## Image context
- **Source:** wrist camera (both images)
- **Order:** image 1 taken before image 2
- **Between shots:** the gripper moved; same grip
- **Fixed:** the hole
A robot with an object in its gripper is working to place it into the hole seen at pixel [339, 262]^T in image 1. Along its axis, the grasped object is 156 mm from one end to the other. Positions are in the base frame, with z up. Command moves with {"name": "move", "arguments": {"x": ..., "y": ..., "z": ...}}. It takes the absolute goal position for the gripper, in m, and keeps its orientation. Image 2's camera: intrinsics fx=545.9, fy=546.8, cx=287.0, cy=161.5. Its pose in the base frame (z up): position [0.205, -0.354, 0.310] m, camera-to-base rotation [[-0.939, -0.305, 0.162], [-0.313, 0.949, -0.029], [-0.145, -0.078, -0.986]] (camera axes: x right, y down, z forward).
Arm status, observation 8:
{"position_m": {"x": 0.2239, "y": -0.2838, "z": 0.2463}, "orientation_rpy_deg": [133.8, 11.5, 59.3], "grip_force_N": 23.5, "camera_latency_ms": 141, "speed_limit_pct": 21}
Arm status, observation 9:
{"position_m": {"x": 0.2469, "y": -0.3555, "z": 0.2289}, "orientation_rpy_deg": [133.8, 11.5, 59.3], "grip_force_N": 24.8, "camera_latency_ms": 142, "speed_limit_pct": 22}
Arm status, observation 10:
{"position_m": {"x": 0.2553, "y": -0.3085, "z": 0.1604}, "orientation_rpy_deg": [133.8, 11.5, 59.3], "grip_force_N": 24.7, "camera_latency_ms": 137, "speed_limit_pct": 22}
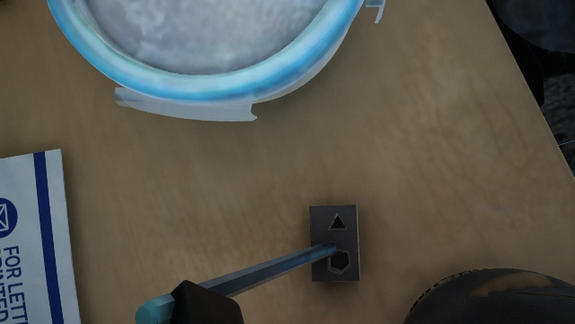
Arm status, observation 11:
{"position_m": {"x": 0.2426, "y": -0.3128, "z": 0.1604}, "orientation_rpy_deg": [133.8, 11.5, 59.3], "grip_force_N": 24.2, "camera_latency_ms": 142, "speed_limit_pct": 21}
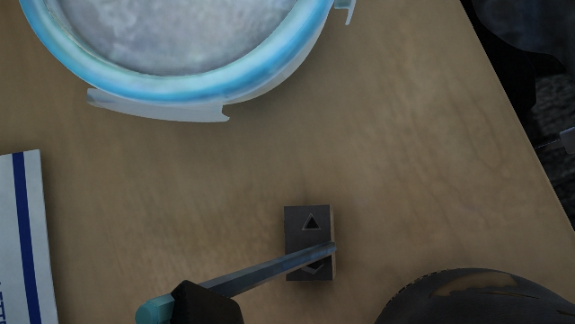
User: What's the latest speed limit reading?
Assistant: 21%

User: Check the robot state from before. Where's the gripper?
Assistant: {"x": 0.2426, "y": -0.3128, "z": 0.1604}

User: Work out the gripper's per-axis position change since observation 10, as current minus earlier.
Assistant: {"x": -0.0127, "y": -0.0043, "z": 0.0000}
